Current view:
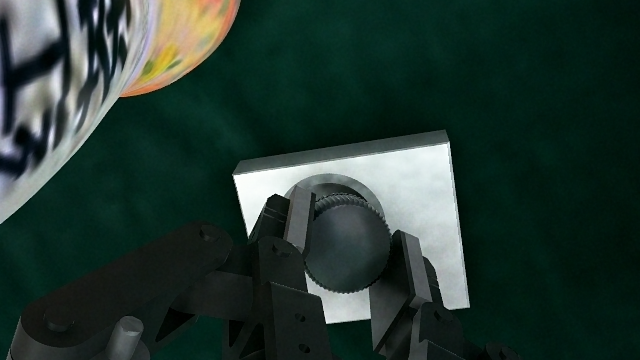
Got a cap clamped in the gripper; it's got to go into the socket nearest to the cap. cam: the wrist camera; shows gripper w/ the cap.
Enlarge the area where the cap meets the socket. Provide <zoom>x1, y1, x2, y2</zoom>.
<zoom>180, 90, 400, 310</zoom>
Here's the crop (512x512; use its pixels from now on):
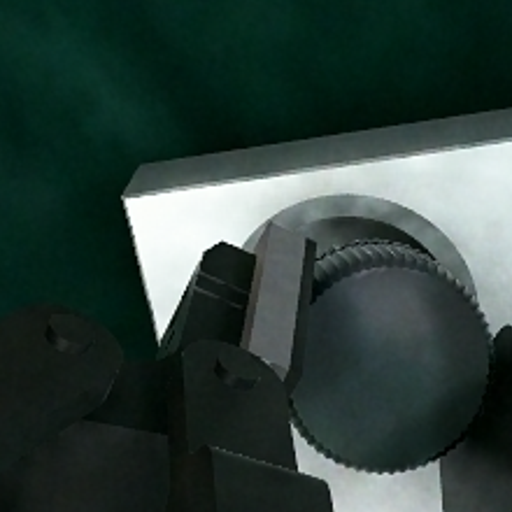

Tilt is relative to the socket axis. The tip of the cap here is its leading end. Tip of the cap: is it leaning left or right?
Left.

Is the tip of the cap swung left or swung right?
It's swung left.

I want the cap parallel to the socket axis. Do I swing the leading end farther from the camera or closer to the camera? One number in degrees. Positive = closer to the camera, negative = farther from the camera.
17

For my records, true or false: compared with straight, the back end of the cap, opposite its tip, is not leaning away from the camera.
True

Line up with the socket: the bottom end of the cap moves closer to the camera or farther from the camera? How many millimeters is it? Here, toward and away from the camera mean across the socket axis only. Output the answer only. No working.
farther, 0.4 mm

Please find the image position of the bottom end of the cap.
[369, 344]

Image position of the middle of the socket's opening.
[349, 314]

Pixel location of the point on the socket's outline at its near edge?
[363, 217]

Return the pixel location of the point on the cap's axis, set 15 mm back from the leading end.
[386, 364]

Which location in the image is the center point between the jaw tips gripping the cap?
[378, 360]

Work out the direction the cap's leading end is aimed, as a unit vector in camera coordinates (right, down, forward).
[-0.12, -0.10, 0.99]

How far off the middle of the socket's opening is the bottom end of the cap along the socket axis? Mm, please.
9.7 mm

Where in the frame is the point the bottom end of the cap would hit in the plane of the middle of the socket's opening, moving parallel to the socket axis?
[372, 314]
